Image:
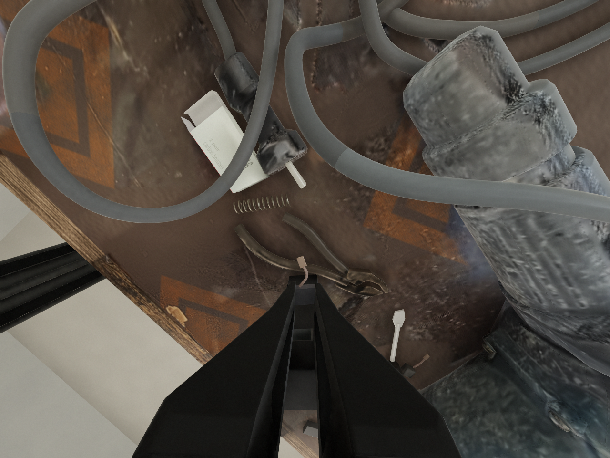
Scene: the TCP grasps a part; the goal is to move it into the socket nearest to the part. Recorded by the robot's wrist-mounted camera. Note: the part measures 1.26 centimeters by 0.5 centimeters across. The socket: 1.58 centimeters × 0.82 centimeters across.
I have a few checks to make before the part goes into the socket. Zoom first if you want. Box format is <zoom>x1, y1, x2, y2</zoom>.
<zoom>220, 230, 370, 380</zoom>
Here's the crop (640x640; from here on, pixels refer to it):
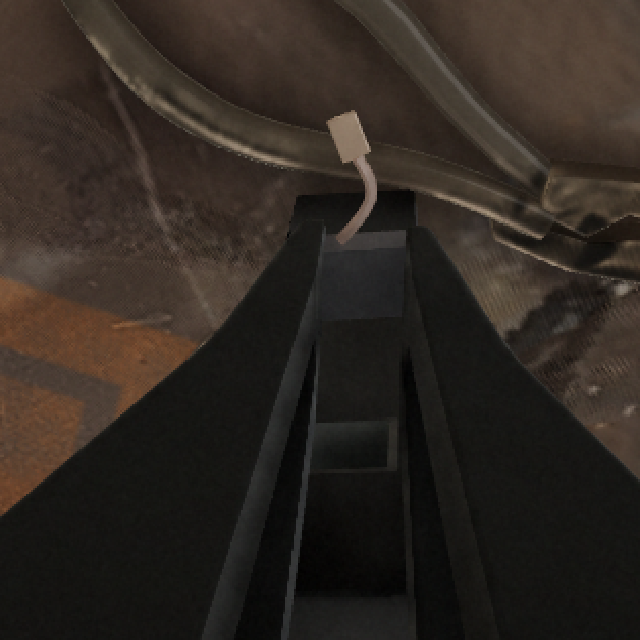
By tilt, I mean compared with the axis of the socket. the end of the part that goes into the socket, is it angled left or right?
left
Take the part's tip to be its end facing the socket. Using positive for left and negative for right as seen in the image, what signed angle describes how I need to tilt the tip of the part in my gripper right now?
-7°
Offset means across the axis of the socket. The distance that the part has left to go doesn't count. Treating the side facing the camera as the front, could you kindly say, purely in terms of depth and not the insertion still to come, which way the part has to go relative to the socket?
Toward the front
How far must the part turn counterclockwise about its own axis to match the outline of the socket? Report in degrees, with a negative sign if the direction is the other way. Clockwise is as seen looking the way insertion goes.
-12
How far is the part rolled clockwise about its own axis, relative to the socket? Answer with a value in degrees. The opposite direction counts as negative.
-12
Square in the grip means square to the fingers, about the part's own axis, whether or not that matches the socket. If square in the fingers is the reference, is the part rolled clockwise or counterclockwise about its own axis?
counterclockwise
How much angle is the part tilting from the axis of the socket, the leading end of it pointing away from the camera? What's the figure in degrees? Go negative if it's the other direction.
-6
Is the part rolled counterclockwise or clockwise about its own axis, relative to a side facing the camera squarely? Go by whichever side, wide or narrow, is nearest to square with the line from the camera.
counterclockwise
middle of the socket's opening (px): x=332, y=445
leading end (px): x=361, y=309
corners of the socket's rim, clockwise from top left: x=281, y=424, x=388, y=420, x=387, y=467, x=272, y=471
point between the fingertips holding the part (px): x=364, y=258
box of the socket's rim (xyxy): [272, 420, 388, 471]
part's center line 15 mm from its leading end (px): x=363, y=205
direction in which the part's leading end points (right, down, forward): [-0.01, 0.98, 0.17]
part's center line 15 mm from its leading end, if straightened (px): x=351, y=212
